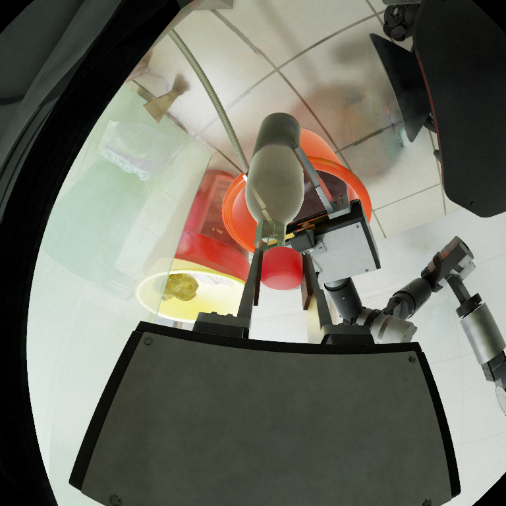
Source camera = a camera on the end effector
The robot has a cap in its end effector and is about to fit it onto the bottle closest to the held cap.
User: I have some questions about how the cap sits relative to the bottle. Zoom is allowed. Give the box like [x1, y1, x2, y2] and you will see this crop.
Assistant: [230, 190, 330, 290]
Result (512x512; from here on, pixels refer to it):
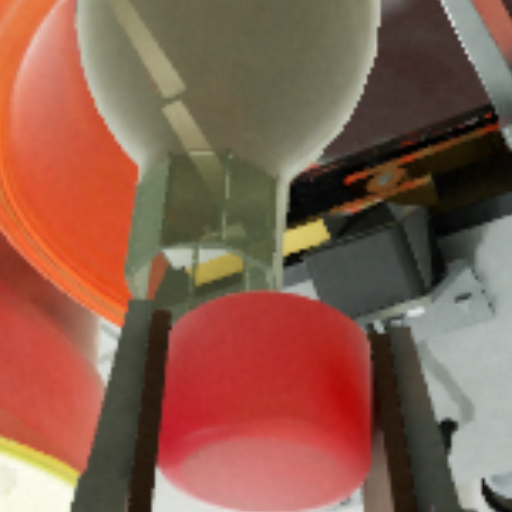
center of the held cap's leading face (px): [268, 343]
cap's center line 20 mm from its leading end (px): [262, 459]
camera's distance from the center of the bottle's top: 19.0 cm
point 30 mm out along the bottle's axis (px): [187, 454]
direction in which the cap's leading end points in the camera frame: [0.11, -0.83, 0.55]
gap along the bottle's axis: 11.2 mm
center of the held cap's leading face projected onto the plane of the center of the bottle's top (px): [271, 284]
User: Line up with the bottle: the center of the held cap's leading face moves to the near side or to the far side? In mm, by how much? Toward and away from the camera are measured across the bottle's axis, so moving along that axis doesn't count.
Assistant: far side, 2.9 mm
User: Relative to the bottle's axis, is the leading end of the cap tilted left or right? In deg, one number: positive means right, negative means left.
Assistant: 0
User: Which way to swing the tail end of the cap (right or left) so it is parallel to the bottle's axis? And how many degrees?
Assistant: 0°
